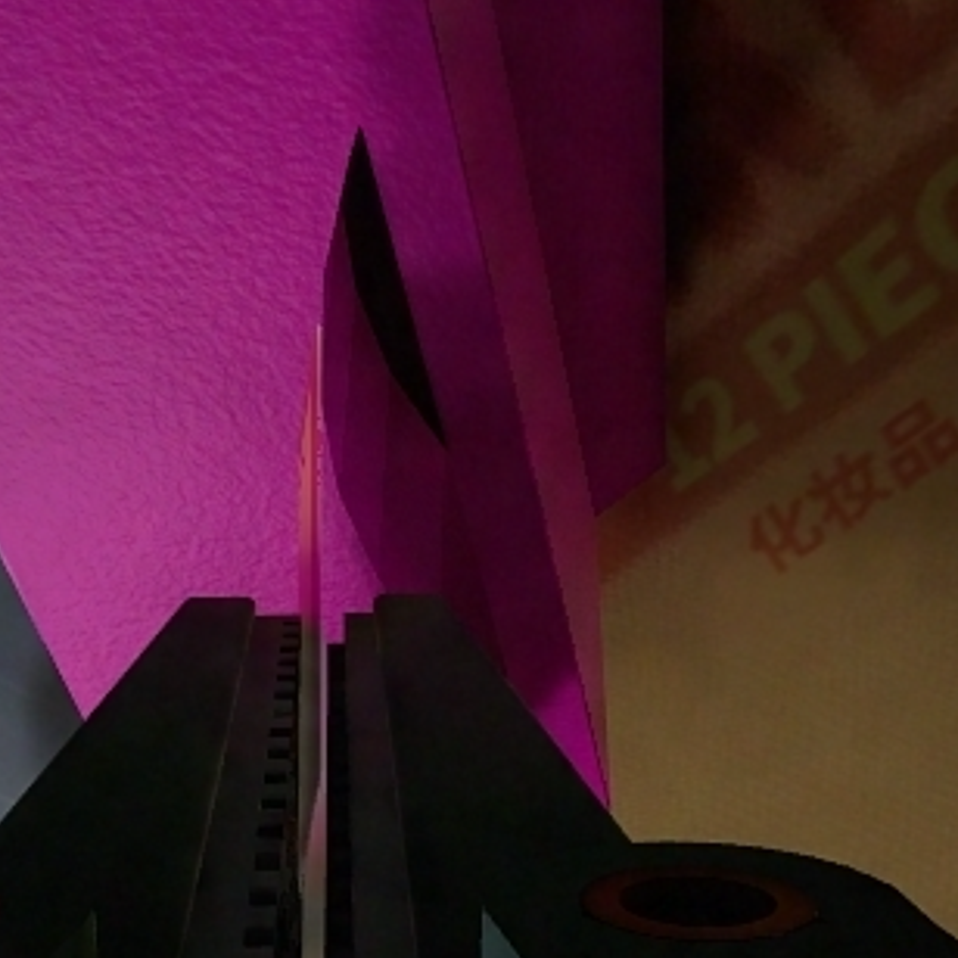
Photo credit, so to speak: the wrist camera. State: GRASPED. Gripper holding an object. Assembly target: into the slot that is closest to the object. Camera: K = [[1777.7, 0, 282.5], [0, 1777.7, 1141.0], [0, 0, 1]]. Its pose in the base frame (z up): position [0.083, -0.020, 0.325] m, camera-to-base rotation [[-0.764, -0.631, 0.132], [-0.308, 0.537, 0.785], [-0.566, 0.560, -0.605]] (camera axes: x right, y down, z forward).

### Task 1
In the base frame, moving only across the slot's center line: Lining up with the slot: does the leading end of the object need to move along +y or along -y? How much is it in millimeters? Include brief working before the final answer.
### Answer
Move right ≈ 1.6 mm, along [-0.80, -0.30, -0.51]
Move to the far side ≈ -9.6 mm, along [-0.26, 0.95, -0.16]
y: 1.6 × -0.3 + -9.6 × 0.95 = -9.6 mm
=> 9.6 mm -y

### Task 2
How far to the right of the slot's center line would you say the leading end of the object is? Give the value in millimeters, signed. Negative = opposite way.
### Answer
-1.6

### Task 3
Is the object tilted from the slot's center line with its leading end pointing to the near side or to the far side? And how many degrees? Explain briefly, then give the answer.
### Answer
Leading end at (366, 625)
10 mm back along its center line: (369, 699)
If it were straight, that would be at (361, 706)
The difference has a component of 6.4 px to the near side
At about 9.87 px/mm, that's 6.4 / 9.87 = 0.6 mm
Its back end leans asin(0.6 / 10) = 3° that way, so its leading end points to the far side
=> 3 degrees to the far side

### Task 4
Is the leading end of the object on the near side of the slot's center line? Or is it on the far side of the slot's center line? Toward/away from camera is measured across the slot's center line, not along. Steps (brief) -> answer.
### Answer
Leading end at (366, 625), slot at (395, 480)
Gap along the axis ≈ 6.1 mm
Pushed straight in, it lands at (369, 579)
Its miss has a component of 100.2 px to the far side
Scale that way ≈ 10.44 px/mm
Offset = 100.2 / 10.44 = 9.6 mm
=> far side

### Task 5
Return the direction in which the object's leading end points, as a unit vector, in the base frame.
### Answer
[0.56, 0.08, -0.82]

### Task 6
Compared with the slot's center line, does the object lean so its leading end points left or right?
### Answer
left

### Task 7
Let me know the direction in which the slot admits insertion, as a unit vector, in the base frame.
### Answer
[0.54, 0.00, -0.84]
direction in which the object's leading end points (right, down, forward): [0.01, -0.77, 0.63]
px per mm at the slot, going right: 12.4
